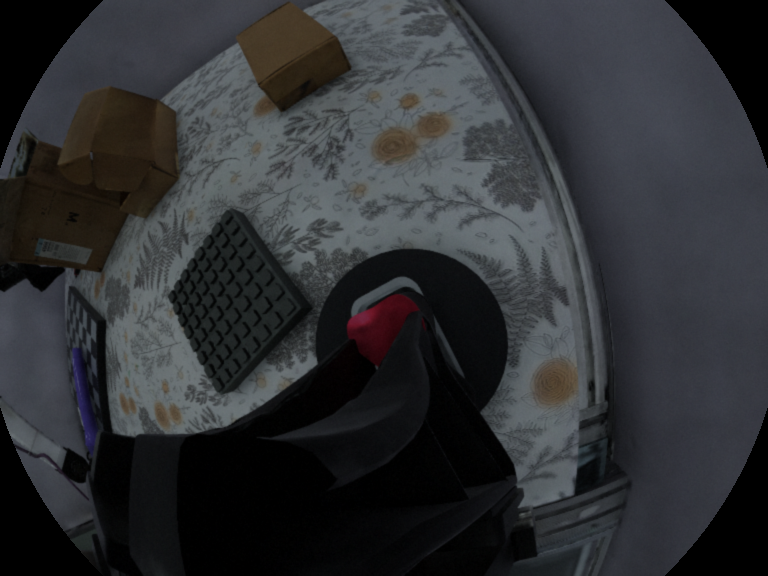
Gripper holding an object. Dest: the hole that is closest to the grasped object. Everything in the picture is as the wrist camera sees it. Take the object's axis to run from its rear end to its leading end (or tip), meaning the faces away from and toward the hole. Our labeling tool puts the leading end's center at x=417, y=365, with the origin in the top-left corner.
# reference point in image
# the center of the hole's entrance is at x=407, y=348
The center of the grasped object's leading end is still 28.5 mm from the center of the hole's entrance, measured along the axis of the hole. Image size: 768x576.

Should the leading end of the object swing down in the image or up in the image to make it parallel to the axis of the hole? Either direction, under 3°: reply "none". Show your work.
Leading end at x=417, y=365
10 mm back along its center line: x=414, y=371
If it were straight, that would be at x=415, y=369
The difference has a component of 1.7 px down in the image
At about 1.96 px/mm, that's 1.7 / 1.96 = 0.9 mm
Its rear end leans asin(0.9 / 10) = 5° that way, so its leading end points up in the image
Answer: down

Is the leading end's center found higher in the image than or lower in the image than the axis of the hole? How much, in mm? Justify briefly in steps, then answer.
Leading end at x=417, y=365, hole at x=407, y=348
Gap along the axis ≈ 28.5 mm
Pushed straight in, it lands at x=421, y=356
Its miss has a component of 7.4 px down in the image
Scale that way ≈ 1.56 px/mm
Offset = 7.4 / 1.56 = 4.7 mm
Answer: lower, 4.7 mm

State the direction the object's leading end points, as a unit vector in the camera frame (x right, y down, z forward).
[0.26, -0.02, 0.97]
